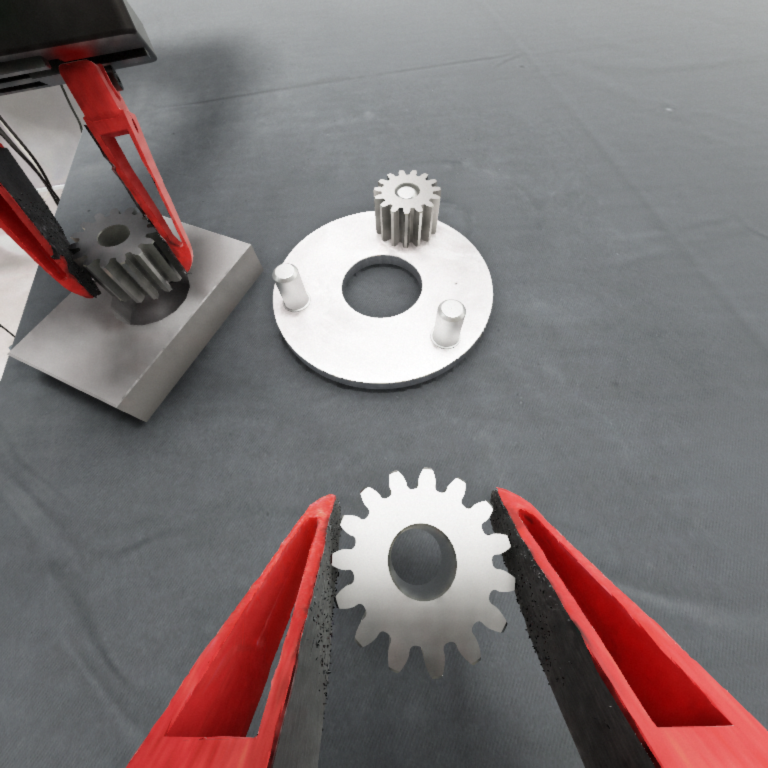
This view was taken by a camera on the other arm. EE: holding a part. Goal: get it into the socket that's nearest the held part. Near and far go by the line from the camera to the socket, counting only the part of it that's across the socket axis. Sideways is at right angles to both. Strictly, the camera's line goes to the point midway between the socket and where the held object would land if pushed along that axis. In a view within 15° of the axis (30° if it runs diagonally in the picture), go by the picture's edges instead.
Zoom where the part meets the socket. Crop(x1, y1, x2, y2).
crop(70, 210, 240, 380)
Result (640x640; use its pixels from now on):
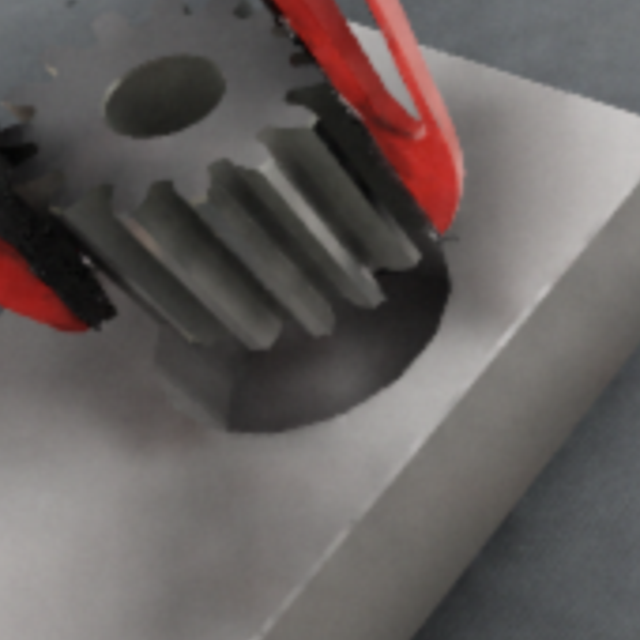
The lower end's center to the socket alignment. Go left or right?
Left
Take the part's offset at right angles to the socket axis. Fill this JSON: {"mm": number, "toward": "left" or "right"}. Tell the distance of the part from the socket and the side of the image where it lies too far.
{"mm": 6, "toward": "right"}
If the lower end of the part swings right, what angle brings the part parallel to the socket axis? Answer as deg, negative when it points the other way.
2
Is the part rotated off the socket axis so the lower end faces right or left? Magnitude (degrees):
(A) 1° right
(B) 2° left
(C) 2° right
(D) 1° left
B
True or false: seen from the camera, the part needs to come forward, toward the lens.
True
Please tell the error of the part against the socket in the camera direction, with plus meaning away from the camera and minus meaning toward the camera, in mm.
+2 mm
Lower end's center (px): x=289, y=239
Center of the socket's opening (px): x=303, y=314
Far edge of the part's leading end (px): x=218, y=167
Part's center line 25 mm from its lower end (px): x=168, y=100
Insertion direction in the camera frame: [0.04, 0.43, 0.90]
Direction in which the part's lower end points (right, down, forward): [-0.01, 0.43, 0.90]
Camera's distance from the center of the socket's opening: 24.3 cm
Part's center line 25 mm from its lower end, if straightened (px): x=159, y=101
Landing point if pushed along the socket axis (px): x=332, y=286
